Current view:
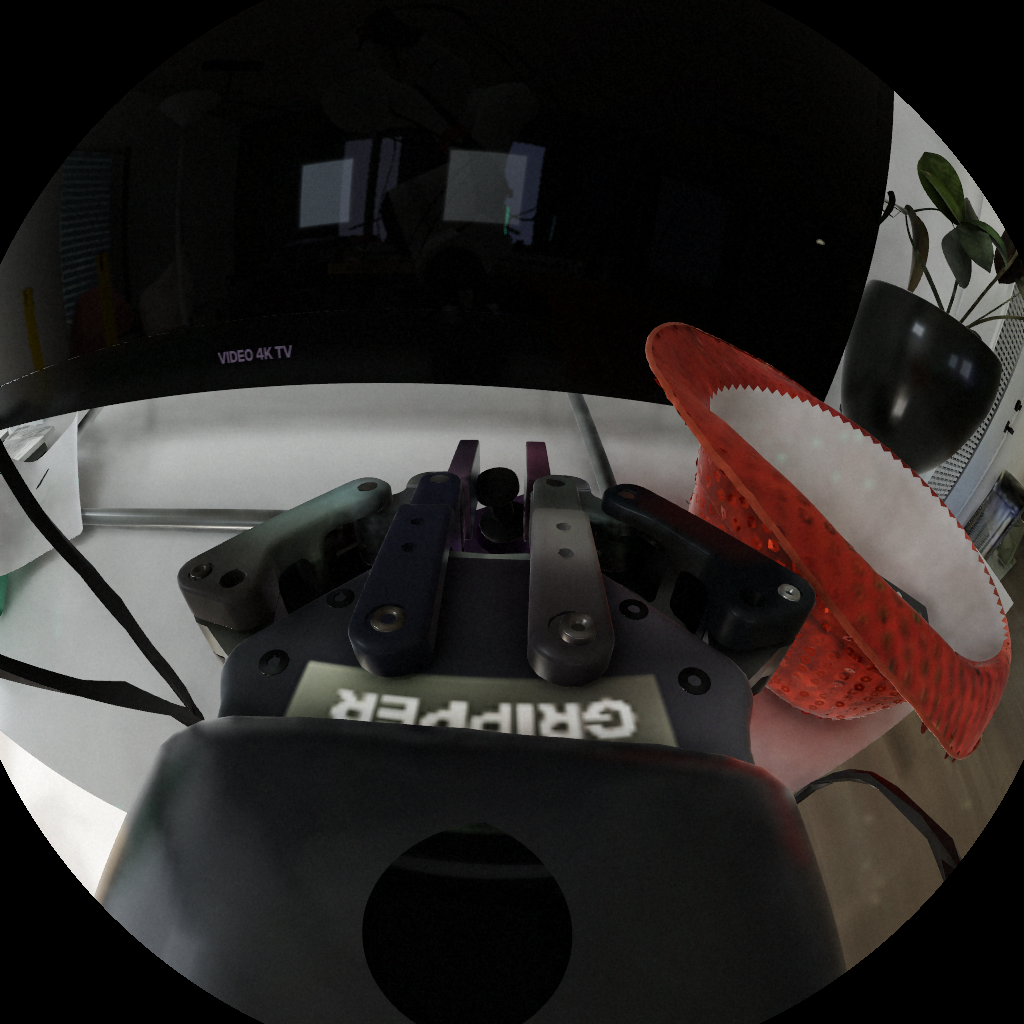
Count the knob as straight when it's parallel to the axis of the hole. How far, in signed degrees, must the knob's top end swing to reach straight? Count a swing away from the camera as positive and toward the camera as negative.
+6°
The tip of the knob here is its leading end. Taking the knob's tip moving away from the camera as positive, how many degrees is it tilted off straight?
6°
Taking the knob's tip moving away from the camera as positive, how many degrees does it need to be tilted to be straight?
-6°
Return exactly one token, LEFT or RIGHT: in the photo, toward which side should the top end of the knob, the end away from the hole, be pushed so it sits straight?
RIGHT
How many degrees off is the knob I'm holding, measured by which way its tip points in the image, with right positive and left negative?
16°
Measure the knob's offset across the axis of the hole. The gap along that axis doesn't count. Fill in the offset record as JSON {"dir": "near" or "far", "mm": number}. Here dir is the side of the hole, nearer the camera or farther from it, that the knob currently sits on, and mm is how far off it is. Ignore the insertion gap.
{"dir": "far", "mm": 2}
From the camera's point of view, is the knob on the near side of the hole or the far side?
The far side.
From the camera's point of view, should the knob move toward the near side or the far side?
Toward the near side.
